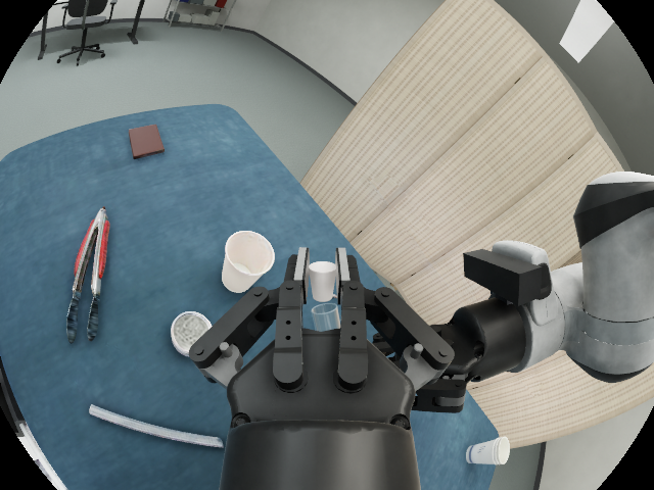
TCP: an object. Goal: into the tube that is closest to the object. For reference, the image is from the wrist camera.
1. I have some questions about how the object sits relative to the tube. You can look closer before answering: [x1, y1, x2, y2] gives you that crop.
[270, 230, 380, 340]
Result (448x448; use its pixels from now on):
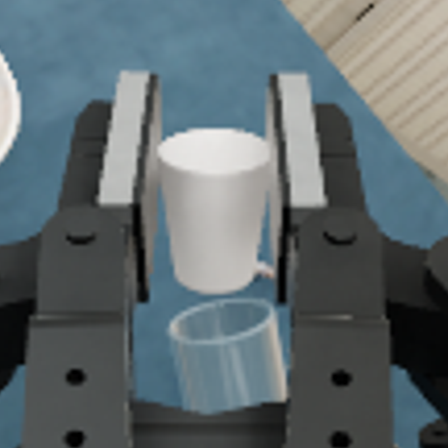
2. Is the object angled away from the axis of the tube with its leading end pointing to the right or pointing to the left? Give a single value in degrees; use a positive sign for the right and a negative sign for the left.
-10
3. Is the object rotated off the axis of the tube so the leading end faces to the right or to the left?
left
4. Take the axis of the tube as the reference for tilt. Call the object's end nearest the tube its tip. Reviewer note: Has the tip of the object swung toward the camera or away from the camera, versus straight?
The tip has swung 11° away from the camera.
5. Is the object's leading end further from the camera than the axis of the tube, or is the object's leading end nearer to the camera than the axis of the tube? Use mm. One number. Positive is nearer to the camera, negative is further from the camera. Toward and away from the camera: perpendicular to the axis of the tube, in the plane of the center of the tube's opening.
0
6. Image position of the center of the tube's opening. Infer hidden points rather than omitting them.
(220, 317)
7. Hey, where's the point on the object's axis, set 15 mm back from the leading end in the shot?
(214, 204)
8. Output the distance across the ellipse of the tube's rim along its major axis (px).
96
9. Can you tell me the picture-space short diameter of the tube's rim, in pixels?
35
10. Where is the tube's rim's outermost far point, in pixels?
(217, 301)
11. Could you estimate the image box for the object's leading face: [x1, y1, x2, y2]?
[174, 256, 254, 295]
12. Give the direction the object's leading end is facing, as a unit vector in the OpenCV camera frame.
[-0.01, 0.95, 0.30]
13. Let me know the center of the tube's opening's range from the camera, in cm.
19.8 cm
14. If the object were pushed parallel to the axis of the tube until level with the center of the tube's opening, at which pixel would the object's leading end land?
(222, 317)
